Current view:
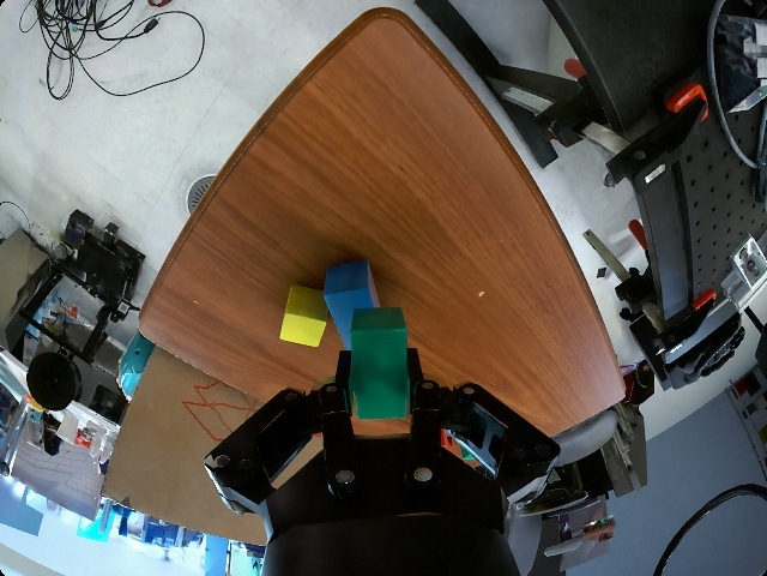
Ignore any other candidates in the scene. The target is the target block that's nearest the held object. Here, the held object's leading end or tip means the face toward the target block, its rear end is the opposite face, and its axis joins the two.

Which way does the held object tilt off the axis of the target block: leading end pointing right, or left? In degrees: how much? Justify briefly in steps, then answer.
Leading end at [378, 351]
20 mm back along its center line: [379, 369]
If it were straight, that would be at [380, 378]
The difference has a component of 0.7 px left
At about 1.75 px/mm, that's 0.7 / 1.75 = 0.4 mm
Its rear end leans asin(0.4 / 20) = 1° that way, so its leading end points right
Answer: right, 1 deg
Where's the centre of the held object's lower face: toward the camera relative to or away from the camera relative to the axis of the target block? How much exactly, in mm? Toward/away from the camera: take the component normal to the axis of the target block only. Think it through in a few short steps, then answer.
Leading end at [378, 351], target block at [356, 324]
Gap along the axis ≈ 23.6 mm
Pushed straight on, it lands at [377, 323]
Its miss has a component of 0.4 px toward the camera
Scale that way ≈ 1.01 px/mm
Offset = 0.4 / 1.01 = 0.4 mm
Answer: toward, 0.4 mm
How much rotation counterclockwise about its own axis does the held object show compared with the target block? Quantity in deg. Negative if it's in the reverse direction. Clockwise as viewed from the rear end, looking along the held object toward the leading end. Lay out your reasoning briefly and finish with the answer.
Across its leading end, its midline runs from [355, 352] to [402, 350]
Matched to the target block, that would run from [356, 355] to [401, 347]
So it's rolled about 10° clockwise
Answer: -10
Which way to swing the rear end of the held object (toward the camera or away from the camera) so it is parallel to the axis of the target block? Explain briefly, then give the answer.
If it were straight, the held object would be seen about 52° from end-on
It's seen about 30° from end-on
Its rear end leans 52 - 30 = 22° toward the camera, so its leading end points away from the camera
Answer: away
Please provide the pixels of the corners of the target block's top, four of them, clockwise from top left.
[322, 295], [368, 287], [386, 348], [347, 353]
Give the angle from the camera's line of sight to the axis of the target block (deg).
48 deg
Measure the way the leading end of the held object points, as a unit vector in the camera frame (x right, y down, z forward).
[-0.03, -0.32, 0.95]
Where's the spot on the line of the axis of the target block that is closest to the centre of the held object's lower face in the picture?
[356, 352]
